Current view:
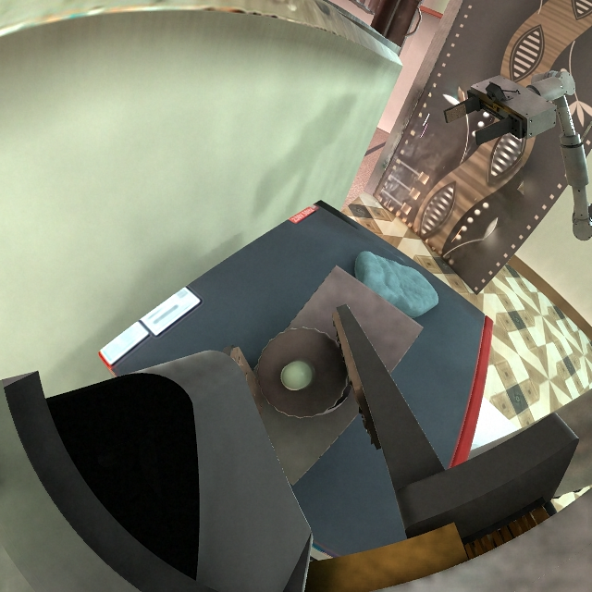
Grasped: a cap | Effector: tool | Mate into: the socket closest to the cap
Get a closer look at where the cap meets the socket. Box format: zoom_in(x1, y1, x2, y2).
zoom_in(240, 300, 380, 440)
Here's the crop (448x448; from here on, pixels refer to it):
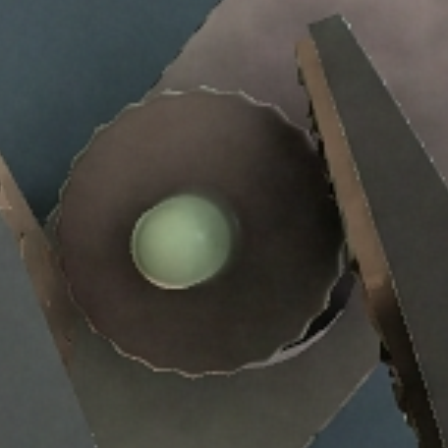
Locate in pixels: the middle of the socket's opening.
(236, 247)
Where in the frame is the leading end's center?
(206, 228)
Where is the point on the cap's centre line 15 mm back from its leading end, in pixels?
(185, 239)
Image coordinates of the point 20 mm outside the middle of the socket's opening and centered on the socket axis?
(210, 250)
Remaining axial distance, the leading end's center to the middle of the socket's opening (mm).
Hard to tell from nearly end-on: about 11 to 27 mm. A look from the side would help.
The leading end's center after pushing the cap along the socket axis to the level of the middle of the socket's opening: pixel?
(233, 228)
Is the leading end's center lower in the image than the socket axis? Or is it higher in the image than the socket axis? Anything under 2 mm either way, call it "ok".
Higher
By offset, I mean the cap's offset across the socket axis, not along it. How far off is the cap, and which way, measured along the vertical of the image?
3 mm toward the top
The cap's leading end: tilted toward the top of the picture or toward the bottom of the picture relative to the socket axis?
Up
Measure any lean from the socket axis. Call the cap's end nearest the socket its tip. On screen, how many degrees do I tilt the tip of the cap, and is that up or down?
4°, down
